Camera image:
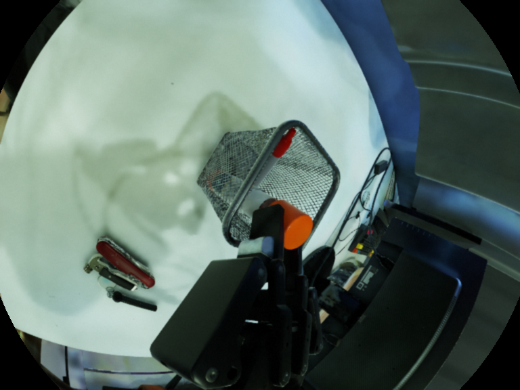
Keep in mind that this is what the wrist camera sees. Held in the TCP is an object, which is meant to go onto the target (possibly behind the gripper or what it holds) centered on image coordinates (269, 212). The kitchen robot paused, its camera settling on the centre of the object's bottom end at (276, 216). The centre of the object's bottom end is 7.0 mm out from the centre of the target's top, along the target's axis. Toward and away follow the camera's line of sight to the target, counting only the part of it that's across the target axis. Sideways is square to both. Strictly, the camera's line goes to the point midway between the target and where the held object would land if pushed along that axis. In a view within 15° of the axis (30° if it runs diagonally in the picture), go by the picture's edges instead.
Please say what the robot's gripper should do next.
Tilt the object's rear end 4° toward the top of the picture, pivoting on its leading end. Shift the object 1.6 mm to the near side. Then slide it straight on.
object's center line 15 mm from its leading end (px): (289, 225)
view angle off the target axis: 46°
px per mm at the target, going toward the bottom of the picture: 1.3
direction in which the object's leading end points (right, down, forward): [-0.53, -0.37, 0.77]
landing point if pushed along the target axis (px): (270, 212)
